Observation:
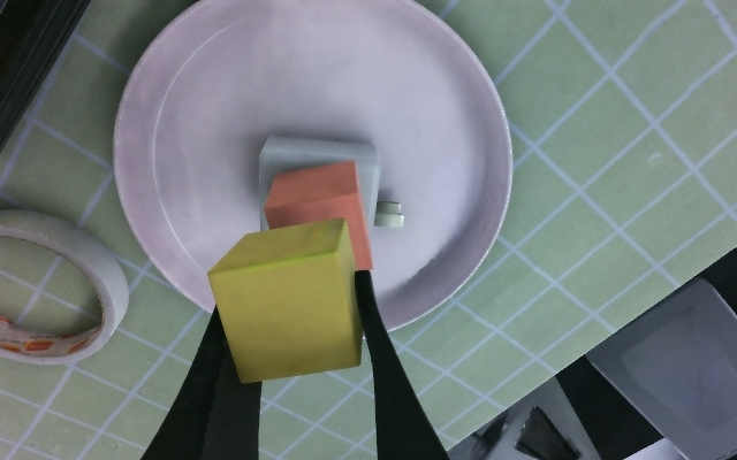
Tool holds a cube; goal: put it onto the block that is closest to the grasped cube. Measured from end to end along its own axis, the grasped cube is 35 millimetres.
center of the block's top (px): x=320, y=241
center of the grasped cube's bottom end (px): x=306, y=272
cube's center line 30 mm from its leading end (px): x=289, y=312
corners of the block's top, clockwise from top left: x=262, y=209, x=357, y=191, x=374, y=270, x=287, y=285
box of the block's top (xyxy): [262, 191, 374, 285]
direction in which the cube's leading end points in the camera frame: [0.02, -0.28, 0.96]
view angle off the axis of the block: 30°
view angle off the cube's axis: 23°
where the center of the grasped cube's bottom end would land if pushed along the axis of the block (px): x=310, y=240
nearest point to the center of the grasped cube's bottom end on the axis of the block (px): x=318, y=273
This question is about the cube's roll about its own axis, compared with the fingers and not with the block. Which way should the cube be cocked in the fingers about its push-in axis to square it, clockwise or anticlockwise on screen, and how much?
clockwise, 3°
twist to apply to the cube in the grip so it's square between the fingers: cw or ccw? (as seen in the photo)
cw
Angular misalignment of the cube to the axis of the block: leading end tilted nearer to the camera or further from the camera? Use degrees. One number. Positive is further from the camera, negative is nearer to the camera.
12
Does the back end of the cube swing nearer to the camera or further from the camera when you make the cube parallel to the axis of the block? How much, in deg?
further, 12°
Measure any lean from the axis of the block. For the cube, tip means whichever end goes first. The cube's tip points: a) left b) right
b
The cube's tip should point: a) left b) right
a
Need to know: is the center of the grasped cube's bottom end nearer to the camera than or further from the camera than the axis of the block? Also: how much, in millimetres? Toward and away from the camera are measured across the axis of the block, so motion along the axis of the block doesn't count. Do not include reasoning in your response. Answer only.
0.0 mm
